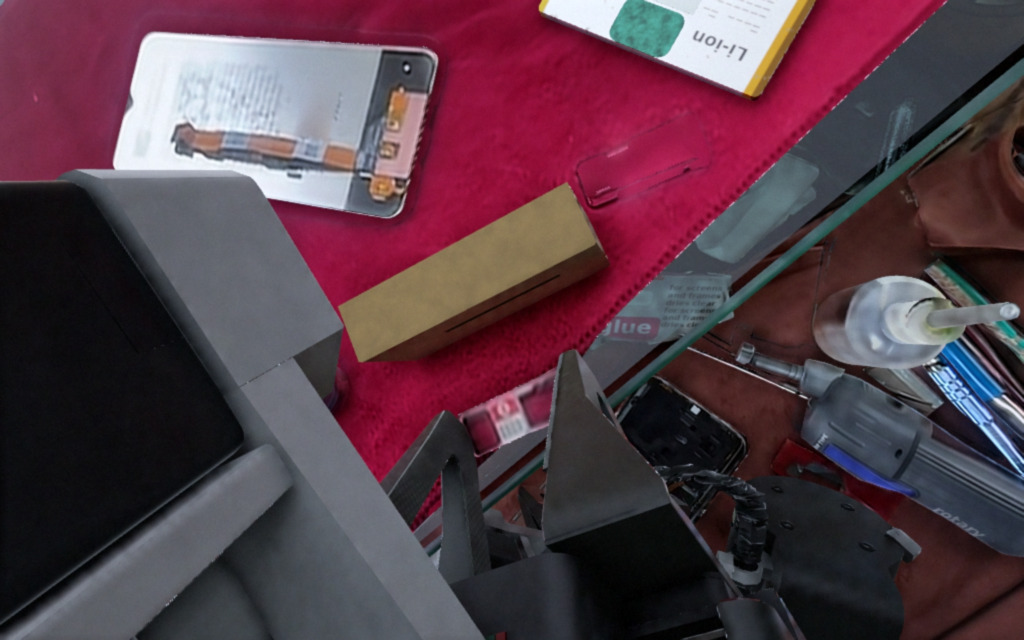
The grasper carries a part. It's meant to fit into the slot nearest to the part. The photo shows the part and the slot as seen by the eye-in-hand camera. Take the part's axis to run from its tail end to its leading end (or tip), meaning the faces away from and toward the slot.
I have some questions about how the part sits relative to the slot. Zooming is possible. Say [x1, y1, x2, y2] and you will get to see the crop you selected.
[310, 200, 590, 480]
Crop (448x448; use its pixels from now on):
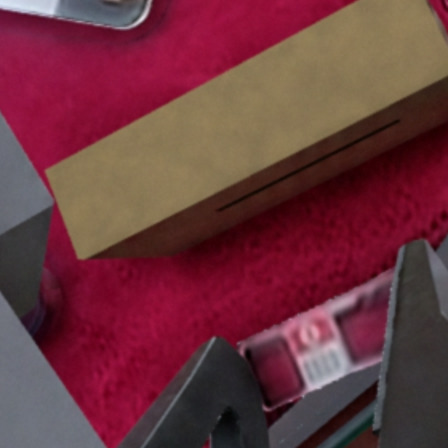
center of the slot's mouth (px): [305, 167]
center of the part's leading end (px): [323, 299]
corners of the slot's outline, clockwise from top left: [213, 211], [398, 118], [401, 121], [219, 211]
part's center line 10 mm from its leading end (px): [344, 346]
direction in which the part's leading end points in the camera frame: [-0.41, -0.90, 0.15]
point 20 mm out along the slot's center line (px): [343, 254]
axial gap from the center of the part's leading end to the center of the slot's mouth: 27.2 mm
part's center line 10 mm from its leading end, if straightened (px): [344, 346]
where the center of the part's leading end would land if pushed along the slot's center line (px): [270, 175]

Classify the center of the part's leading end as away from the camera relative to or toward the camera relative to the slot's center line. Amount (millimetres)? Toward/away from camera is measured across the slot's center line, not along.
toward, 6.3 mm

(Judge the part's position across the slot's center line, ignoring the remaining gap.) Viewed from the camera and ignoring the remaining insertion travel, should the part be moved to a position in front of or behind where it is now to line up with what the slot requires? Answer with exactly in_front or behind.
behind

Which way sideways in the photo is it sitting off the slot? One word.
left

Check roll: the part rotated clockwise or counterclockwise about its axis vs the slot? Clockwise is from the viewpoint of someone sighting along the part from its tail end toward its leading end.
counterclockwise

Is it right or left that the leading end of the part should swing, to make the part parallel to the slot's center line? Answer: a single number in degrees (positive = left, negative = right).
-1
